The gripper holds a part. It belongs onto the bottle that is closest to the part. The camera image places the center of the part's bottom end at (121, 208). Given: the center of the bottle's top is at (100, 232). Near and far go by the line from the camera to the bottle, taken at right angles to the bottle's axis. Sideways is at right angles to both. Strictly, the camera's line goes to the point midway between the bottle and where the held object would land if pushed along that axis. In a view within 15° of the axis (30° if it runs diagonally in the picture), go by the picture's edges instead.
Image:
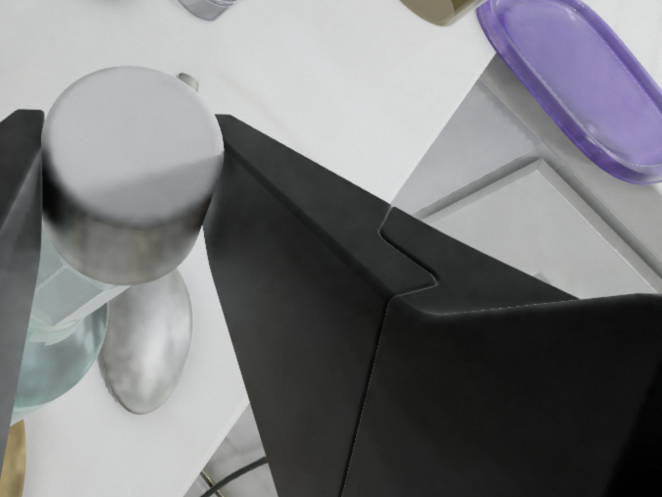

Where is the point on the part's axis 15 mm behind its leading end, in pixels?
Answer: (129, 160)
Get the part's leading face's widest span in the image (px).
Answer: 160 px
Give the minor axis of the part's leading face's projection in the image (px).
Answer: 147 px
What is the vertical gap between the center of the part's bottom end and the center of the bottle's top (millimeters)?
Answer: 7.7 mm
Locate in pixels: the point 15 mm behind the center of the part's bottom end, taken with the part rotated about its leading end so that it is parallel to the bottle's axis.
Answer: (177, 160)
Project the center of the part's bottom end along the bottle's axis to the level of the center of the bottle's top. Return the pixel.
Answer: (96, 228)
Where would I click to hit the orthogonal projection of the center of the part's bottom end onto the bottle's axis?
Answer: (125, 211)
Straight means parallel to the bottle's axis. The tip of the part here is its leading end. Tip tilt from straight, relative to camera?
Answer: 21° away from the camera.
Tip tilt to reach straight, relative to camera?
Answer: 21° toward the camera.
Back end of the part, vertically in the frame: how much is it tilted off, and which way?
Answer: 15°, up
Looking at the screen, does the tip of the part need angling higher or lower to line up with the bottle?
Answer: Higher
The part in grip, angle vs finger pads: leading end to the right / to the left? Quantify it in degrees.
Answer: right, 1°
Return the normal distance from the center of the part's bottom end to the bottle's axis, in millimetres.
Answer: 0.8 mm
